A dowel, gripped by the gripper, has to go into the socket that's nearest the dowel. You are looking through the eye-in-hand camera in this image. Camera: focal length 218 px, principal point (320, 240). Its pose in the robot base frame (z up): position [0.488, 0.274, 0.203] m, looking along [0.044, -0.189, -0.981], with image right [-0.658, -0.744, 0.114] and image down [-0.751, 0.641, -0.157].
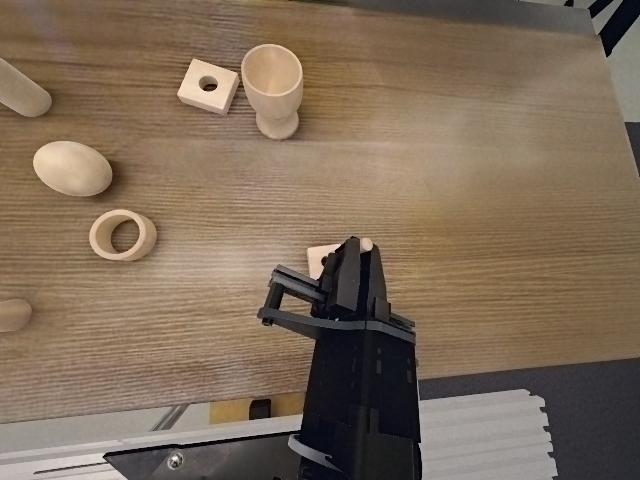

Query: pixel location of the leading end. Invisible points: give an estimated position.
(331, 257)

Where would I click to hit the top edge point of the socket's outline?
(326, 255)

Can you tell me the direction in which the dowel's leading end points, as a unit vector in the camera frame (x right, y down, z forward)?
[-0.42, 0.25, 0.87]

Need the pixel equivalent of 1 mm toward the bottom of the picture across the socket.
1.2

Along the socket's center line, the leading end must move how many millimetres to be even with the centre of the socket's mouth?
Can't tell exactly when looking along the axis: roughly 0 to 9 mm. A side view would settle it.

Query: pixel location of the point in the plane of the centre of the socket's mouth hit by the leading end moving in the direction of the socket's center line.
(330, 257)

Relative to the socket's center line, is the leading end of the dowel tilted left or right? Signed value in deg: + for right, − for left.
-18

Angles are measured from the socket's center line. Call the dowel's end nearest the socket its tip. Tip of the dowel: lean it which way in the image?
Right

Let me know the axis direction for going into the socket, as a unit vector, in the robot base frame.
[0.00, 0.00, -1.00]

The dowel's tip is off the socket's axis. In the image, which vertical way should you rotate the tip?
Up

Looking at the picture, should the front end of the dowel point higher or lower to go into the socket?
higher

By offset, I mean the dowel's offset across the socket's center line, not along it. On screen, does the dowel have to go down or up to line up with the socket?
Down

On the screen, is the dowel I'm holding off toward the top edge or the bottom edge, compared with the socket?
top

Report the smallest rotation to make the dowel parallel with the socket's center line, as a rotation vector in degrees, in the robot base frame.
[-18, 7, 0]
